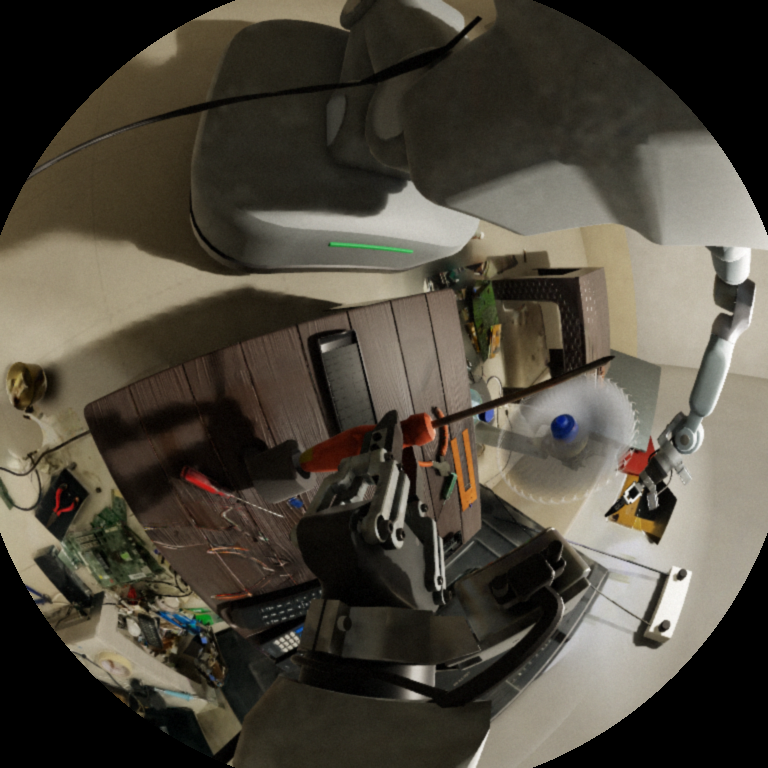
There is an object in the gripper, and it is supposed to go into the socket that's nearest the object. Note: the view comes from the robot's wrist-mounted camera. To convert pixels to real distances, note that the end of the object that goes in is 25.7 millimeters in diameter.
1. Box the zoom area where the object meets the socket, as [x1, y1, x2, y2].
[270, 410, 370, 510]
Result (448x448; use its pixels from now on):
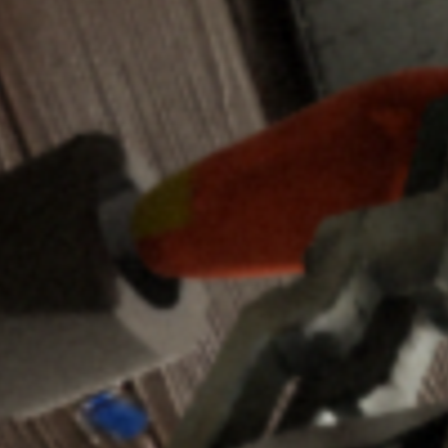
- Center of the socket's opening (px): (140, 241)
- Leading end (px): (148, 237)
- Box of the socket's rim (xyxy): [97, 173, 181, 310]
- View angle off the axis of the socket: 65°
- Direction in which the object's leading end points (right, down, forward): [-0.90, 0.34, 0.27]
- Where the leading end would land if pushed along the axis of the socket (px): (136, 242)
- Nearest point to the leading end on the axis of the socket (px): (152, 236)

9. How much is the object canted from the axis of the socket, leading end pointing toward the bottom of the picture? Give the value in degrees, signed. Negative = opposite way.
-7

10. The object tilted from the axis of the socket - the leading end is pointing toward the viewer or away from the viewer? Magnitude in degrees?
12° away

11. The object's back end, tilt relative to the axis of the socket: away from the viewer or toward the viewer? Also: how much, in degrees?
12° toward
